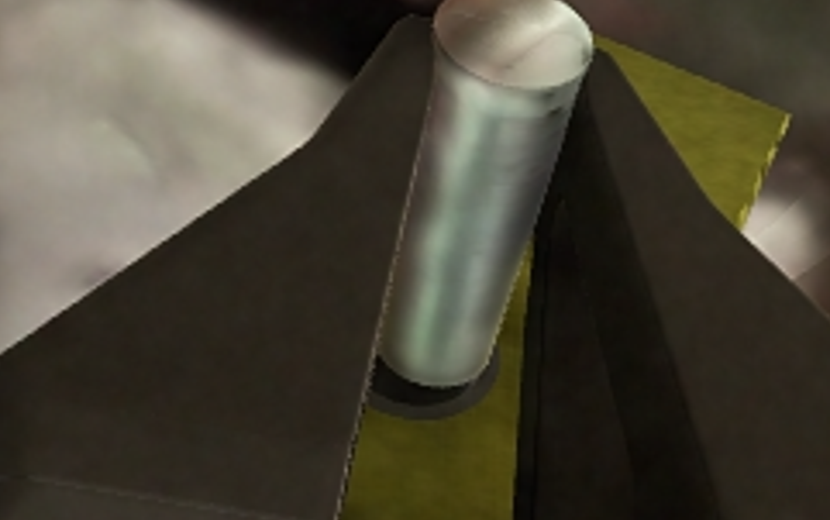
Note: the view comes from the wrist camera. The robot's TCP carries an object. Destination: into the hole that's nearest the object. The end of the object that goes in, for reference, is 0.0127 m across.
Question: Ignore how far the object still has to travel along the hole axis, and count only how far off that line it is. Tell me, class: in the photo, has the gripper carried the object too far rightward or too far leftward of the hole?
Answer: It has carried it too far rightward.

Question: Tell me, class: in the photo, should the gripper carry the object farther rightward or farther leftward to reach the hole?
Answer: It should carry it farther leftward.
